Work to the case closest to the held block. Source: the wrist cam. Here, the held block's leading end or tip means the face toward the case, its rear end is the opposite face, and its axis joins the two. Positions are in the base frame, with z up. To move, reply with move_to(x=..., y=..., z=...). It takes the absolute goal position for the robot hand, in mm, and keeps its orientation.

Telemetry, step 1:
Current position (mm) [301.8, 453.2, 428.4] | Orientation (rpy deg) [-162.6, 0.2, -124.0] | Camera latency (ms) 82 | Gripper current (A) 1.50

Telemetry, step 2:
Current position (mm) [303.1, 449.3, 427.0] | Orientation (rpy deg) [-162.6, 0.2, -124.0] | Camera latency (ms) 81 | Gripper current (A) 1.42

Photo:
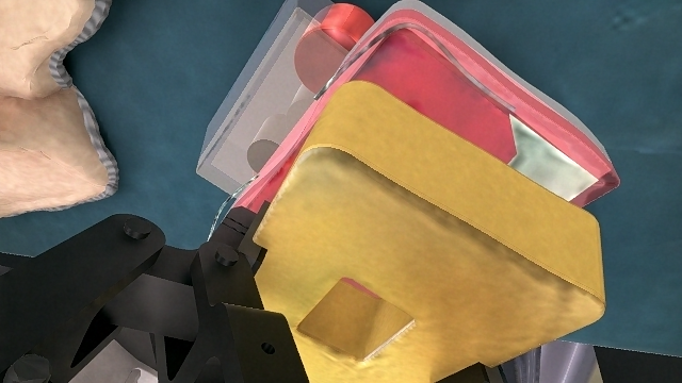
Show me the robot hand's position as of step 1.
[301.8, 453.2, 428.4]
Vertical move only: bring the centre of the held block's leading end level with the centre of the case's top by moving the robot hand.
move_to(x=303.1, y=449.3, z=410.8)
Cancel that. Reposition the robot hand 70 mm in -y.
move_to(x=303.1, y=379.3, z=427.0)
